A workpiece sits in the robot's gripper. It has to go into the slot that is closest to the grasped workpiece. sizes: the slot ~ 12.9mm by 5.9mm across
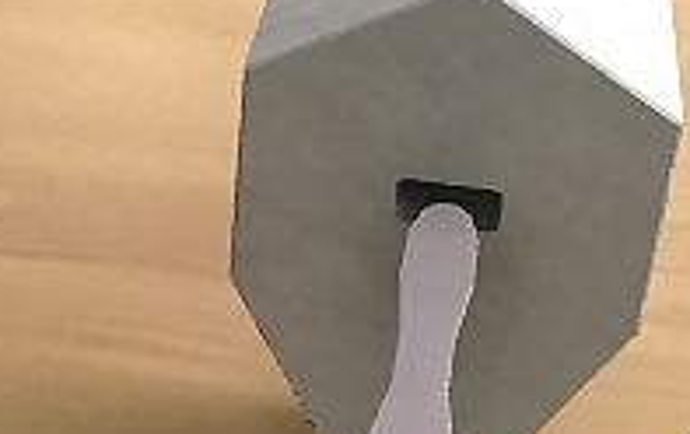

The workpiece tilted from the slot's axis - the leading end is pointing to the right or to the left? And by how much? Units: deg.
Right, 1°
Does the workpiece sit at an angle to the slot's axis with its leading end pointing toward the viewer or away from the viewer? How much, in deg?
Toward, 2°
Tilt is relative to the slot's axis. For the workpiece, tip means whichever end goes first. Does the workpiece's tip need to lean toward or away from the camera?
It needs to lean away from the camera.
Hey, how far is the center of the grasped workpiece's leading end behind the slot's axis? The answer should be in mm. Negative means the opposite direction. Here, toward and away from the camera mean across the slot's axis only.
-3.8
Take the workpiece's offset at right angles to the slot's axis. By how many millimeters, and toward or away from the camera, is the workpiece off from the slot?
3.8 mm toward the camera.
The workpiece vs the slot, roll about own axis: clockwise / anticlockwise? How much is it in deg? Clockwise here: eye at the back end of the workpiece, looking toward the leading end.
Anticlockwise, 1°
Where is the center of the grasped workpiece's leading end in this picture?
(448,205)
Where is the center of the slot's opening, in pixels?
(447,205)
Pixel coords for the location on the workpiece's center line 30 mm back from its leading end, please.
(422,362)
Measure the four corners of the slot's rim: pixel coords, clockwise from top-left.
(395,177), (505,191), (498,234), (390,219)
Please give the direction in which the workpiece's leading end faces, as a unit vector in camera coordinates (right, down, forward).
[0.12, -0.52, 0.84]
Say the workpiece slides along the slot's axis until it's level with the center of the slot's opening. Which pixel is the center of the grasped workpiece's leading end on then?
(451,177)
